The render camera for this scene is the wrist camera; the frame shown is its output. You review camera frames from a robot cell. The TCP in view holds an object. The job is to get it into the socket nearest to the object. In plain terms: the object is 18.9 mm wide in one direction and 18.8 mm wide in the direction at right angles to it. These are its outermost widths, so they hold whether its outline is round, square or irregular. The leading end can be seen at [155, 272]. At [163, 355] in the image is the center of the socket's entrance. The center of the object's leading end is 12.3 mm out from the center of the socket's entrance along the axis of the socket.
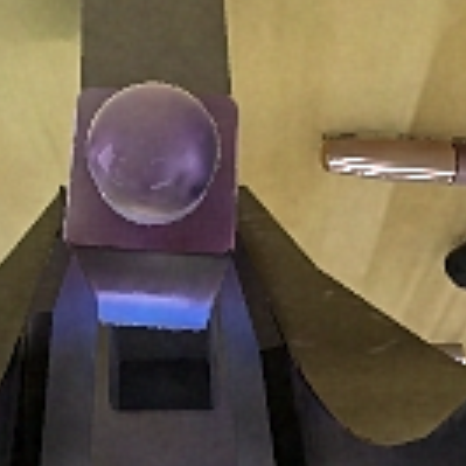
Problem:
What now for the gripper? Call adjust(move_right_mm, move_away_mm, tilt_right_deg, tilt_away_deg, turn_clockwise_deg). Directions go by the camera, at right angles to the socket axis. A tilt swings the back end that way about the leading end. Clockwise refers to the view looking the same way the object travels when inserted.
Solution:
adjust(0.8, -10.8, 0, 12, -5)
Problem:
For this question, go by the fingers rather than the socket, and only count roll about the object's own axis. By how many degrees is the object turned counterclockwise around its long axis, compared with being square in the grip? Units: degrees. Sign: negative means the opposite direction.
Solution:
-6
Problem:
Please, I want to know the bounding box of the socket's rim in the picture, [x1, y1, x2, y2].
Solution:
[108, 302, 221, 412]
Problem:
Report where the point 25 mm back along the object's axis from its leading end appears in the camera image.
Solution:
[154, 244]
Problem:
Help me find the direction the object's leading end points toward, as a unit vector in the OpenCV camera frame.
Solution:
[0.04, 0.36, 0.93]
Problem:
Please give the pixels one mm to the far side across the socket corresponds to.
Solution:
5.6
